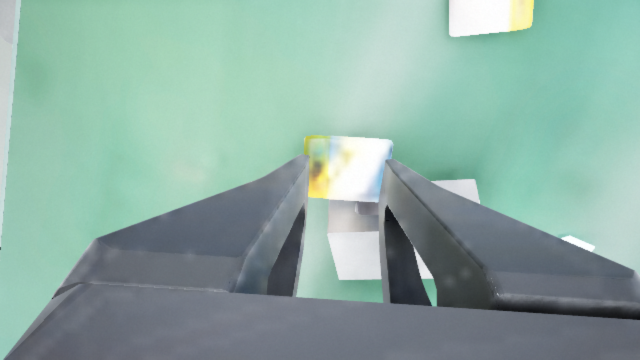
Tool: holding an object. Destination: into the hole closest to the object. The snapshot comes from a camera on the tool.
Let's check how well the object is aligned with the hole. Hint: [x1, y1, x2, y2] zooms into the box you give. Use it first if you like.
[250, 0, 560, 310]
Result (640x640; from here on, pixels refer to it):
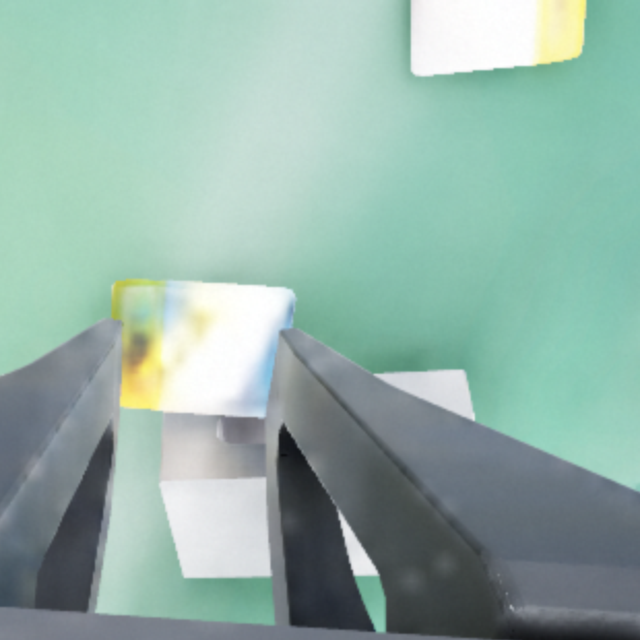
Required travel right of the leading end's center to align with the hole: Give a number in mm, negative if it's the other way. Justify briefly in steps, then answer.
Leading end at (192, 409), hole at (304, 425)
Gap along the axis ≈ 4.2 mm
Pushed straight in, it lands at (195, 425)
Its miss has a component of 109.1 px left
Scale that way ≈ 6.87 px/mm
Offset = 109.1 / 6.87 = 15.9 mm
Answer: 15.9
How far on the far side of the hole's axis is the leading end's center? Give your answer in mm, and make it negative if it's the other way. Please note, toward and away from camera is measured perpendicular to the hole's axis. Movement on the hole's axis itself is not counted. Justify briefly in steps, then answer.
Leading end at (192, 409), hole at (304, 425)
Gap along the axis ≈ 4.2 mm
Pushed straight in, it lands at (195, 425)
Its miss has a component of 10.0 px away from the camera
Scale that way ≈ 5.67 px/mm
Offset = 10.0 / 5.67 = 1.8 mm
Answer: 1.8
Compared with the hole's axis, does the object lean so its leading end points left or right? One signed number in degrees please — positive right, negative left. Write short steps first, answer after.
Leading end at (192, 409)
20 mm back along its center line: (202, 297)
If it were straight, that would be at (175, 319)
The difference has a component of 27.7 px right
At about 7.79 px/mm, that's 27.7 / 7.79 = 3.6 mm
Its back end leans asin(3.6 / 20) = 10° that way, so its leading end points left
Answer: -10
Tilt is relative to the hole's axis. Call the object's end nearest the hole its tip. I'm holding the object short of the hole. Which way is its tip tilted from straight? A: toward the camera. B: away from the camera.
A
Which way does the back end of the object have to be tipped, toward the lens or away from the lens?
Toward the lens
